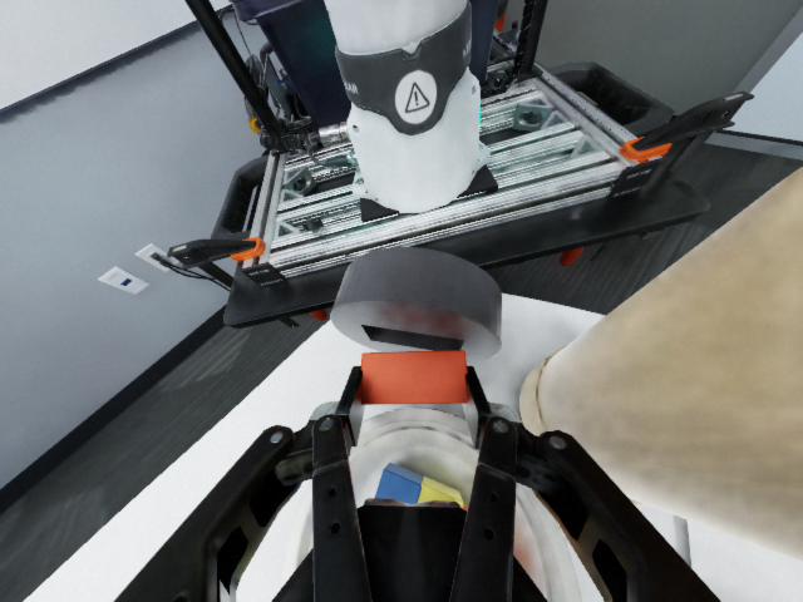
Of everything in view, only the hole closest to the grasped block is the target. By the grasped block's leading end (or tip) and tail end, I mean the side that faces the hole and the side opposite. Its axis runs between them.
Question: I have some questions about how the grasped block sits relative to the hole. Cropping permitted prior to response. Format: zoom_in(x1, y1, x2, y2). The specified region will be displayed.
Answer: zoom_in(320, 260, 530, 470)
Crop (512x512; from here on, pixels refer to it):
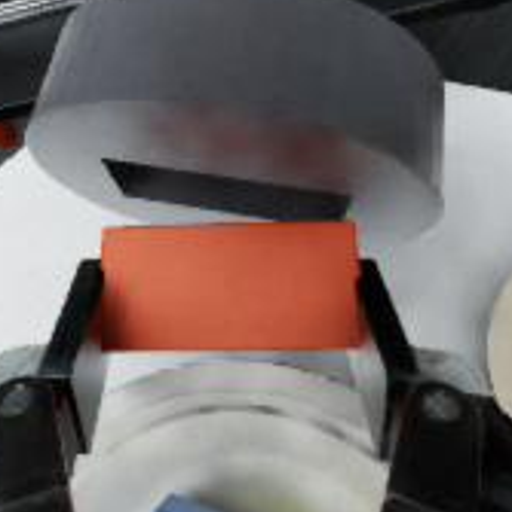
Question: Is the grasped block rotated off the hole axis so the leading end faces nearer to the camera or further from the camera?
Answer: Nearer
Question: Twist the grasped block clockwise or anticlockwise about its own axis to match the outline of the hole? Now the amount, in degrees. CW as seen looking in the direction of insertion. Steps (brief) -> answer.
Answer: Across its leading end, its midline runs from x=113, y=232 to x=345, y=226
Matched to the hole, that would run from x=114, y=232 to x=346, y=225
So it's rolled about 1° clockwise
So: Anticlockwise, 1°
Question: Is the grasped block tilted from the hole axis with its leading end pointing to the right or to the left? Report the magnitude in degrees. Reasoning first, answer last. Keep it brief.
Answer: Leading end at x=228, y=229
20 mm back along its center line: x=230, y=312
If it were straight, that would be at x=213, y=310
The difference has a component of 17.4 px to the right
At about 4.18 px/mm, that's 17.4 / 4.18 = 4.2 mm
Its tail end leans asin(4.2 / 20) = 12° that way, so its leading end points to the left
So: Left, 12°
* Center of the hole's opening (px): x=224, y=196
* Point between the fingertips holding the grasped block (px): x=226, y=275
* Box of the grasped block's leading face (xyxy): [101, 219, 355, 237]
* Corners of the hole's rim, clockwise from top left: x=99, y=157, x=353, y=196, x=337, y=231, x=123, y=196
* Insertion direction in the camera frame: [0.19, -0.87, 0.45]
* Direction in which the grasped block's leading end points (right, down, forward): [-0.02, -0.94, 0.33]
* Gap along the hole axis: 9.1 mm
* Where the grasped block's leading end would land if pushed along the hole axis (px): x=234, y=195
